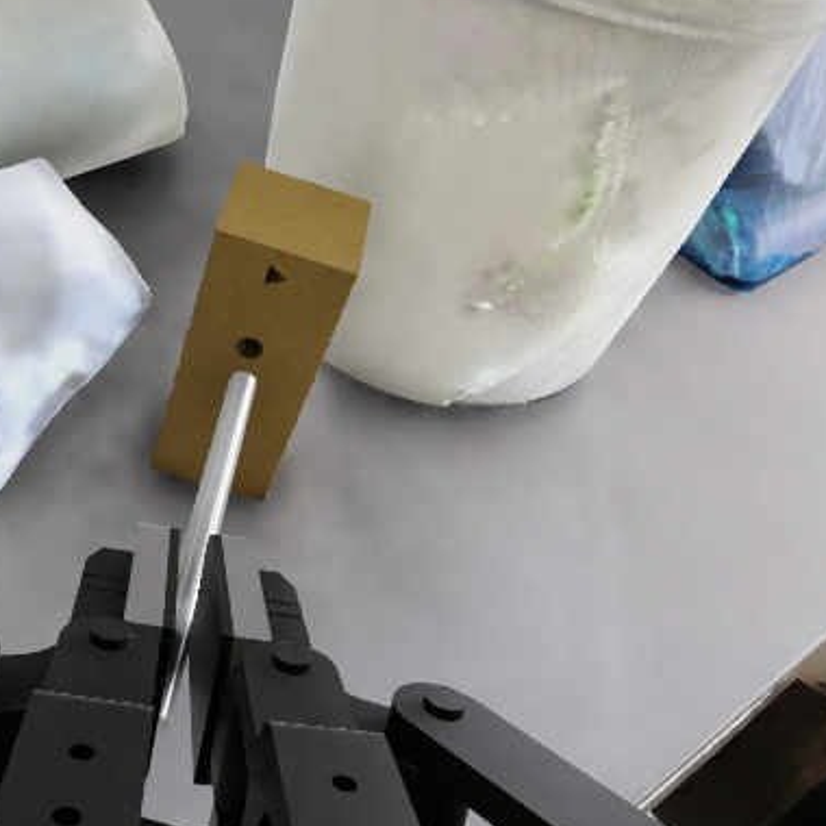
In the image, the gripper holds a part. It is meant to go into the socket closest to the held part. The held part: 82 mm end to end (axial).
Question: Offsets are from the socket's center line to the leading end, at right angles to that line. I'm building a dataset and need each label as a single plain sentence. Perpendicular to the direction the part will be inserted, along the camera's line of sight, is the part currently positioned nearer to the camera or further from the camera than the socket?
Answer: It is positioned nearer to the camera.

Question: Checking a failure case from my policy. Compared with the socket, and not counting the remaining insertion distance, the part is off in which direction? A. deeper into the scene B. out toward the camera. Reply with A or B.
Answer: B

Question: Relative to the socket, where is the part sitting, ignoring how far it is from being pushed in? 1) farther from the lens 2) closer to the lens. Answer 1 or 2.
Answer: 2

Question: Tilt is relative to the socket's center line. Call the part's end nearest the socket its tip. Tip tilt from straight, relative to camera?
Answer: 2° away from the camera.

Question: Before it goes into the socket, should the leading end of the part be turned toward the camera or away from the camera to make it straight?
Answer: toward
